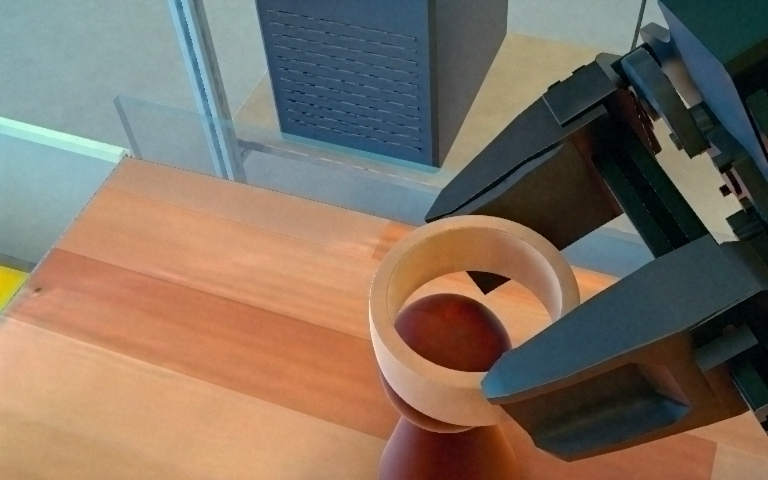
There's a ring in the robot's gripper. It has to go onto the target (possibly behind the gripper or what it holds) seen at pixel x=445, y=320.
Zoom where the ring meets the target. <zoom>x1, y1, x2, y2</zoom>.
<zoom>290, 140, 620, 470</zoom>
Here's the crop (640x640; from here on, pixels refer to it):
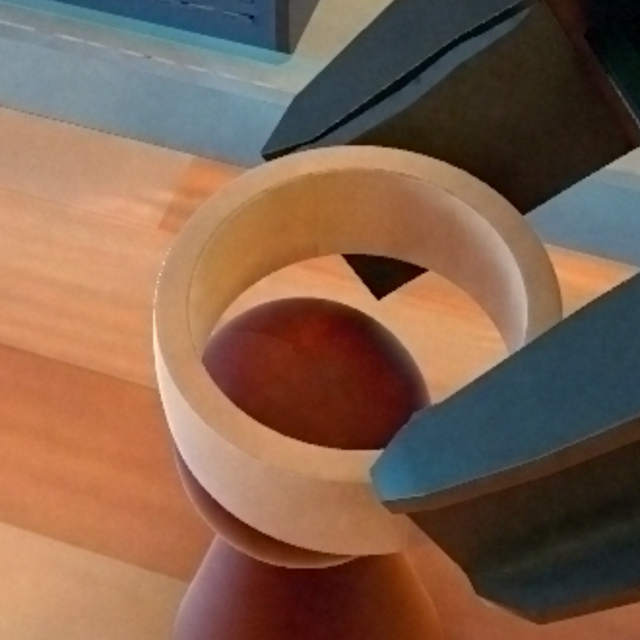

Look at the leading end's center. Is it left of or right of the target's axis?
Right

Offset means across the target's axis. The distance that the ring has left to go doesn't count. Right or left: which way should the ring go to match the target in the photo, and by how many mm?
Left, 6 mm

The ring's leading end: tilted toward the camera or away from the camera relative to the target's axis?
Away

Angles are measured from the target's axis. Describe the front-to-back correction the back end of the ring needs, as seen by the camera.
Leaning away from the camera

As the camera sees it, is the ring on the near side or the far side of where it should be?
the near side

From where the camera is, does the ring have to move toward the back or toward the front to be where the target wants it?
back
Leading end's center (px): (355, 382)
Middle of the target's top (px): (301, 349)
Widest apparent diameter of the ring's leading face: 385 px
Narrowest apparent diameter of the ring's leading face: 327 px
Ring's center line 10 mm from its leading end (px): (356, 330)
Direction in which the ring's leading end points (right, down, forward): [0.07, 0.61, 0.79]
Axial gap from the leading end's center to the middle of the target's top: 4 mm
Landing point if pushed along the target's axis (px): (354, 401)
